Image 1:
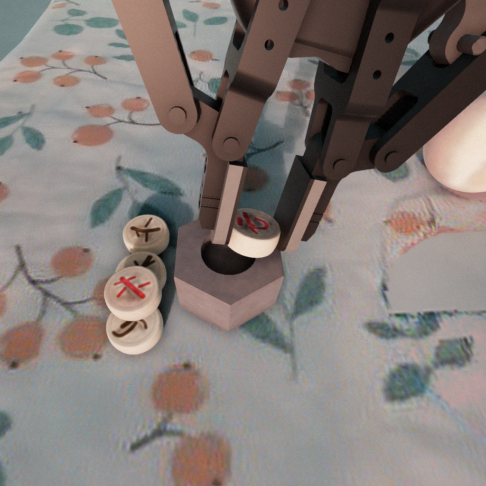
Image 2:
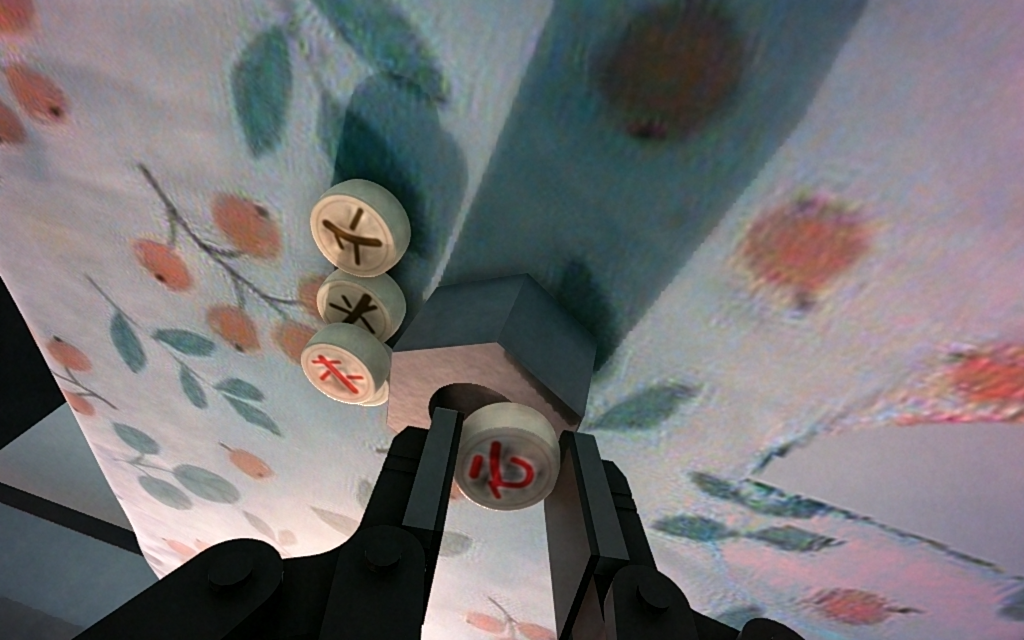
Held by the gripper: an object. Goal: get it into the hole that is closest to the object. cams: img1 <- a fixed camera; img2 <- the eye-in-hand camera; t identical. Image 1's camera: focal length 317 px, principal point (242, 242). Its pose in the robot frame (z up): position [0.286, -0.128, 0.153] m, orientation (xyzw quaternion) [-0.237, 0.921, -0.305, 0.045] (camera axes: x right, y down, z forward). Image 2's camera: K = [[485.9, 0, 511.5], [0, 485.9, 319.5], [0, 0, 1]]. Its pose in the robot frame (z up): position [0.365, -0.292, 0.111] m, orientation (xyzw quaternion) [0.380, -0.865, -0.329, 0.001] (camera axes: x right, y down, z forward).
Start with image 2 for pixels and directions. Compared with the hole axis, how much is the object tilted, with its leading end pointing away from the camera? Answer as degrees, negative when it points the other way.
+16
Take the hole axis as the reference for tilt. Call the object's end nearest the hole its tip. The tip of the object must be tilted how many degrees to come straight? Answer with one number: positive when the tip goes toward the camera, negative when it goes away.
+16°
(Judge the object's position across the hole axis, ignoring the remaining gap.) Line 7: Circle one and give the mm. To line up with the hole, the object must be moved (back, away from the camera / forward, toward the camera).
Back, away from the camera, 2.4 mm
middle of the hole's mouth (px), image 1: (229, 250)
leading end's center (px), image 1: (249, 240)
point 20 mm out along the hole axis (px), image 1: (230, 223)
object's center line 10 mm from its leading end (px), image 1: (254, 223)
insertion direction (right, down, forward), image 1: [-0.06, 0.58, 0.81]
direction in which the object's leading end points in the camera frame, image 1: [-0.24, 0.77, 0.60]
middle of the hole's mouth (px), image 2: (476, 421)
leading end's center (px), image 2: (506, 443)
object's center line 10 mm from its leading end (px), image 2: (506, 471)
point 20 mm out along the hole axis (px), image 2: (449, 486)
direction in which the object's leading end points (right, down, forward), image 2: [0.00, -0.40, 0.92]
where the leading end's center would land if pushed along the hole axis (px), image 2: (511, 428)
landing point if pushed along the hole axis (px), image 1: (248, 246)
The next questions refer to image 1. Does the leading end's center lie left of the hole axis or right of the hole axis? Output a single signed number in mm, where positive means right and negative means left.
+8.8
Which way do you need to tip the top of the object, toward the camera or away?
toward
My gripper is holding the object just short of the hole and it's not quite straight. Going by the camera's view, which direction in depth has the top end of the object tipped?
Away from the camera
